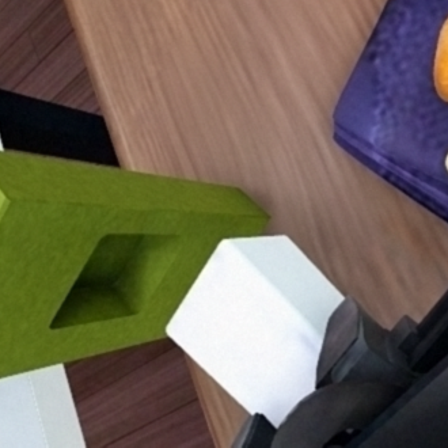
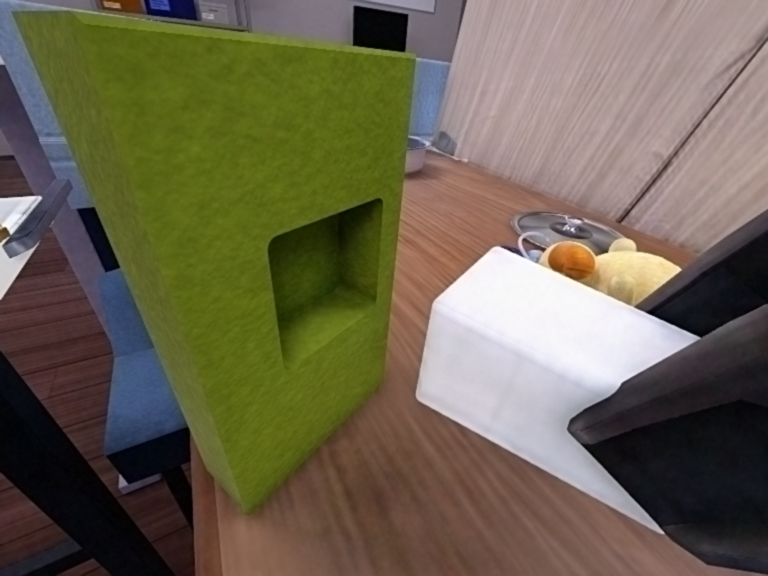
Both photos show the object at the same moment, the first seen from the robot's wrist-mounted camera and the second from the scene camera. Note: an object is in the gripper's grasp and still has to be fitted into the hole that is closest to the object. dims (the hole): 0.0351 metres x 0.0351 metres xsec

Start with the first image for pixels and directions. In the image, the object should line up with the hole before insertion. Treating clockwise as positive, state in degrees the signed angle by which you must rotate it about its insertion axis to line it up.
+2°

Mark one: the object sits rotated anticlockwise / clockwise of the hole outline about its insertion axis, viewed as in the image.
anticlockwise

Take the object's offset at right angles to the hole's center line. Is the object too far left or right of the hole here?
right

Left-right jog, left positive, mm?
22.3 mm

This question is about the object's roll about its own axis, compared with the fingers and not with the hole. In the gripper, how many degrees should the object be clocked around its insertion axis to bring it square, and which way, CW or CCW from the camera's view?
8° CW

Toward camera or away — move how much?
1.7 mm away from the camera.

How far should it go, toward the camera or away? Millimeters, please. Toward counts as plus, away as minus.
-1.7 mm
